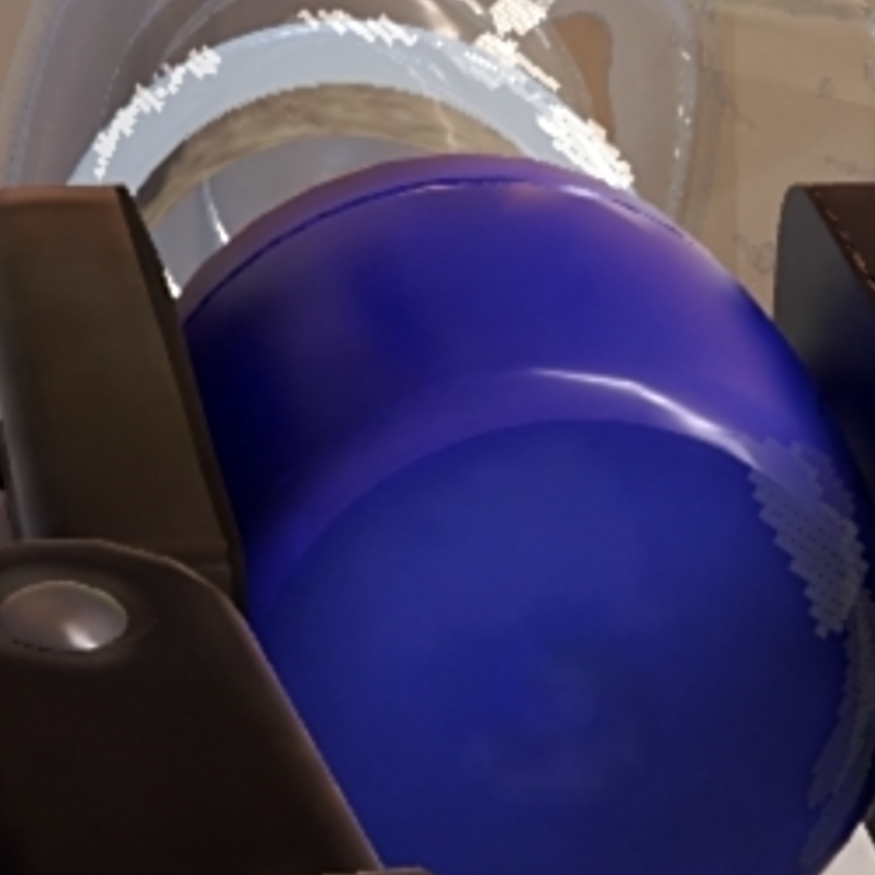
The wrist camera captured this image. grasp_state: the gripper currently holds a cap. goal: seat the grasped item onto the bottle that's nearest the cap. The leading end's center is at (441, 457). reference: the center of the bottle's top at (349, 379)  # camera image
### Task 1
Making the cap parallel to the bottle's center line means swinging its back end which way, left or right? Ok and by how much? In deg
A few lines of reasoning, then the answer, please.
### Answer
Leading end at (441, 457)
20 mm back along its center line: (548, 688)
If it were straight, that would be at (457, 524)
The difference has a component of 91.2 px right
At about 26.22 px/mm, that's 91.2 / 26.22 = 3.5 mm
Its back end leans asin(3.5 / 20) = 10° that way, so its leading end points left
So: left, 10 degrees
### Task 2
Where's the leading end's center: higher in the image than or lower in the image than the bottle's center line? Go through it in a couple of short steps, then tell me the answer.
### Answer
Leading end at (441, 457), bottle at (349, 379)
Gap along the axis ≈ 11.9 mm
Pushed straight on, it lands at (434, 424)
Its miss has a component of 43.1 px down in the image
Scale that way ≈ 21.39 px/mm
Offset = 43.1 / 21.39 = 2.0 mm
So: lower
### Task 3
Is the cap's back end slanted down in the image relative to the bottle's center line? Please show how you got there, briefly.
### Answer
Leading end at (441, 457)
20 mm back along its center line: (548, 688)
If it were straight, that would be at (457, 524)
The difference has a component of 168.0 px down in the image
At about 26.07 px/mm, that's 168.0 / 26.07 = 6.4 mm
Its back end leans asin(6.4 / 20) = 19° that way, so its leading end points up in the image
So: yes
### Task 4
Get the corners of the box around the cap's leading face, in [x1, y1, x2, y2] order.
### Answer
[108, 143, 772, 756]
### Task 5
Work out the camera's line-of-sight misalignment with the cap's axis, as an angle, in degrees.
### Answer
29 degrees
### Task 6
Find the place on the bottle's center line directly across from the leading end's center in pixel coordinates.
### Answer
(351, 409)
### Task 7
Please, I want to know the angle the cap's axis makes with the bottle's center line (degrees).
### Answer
21 degrees
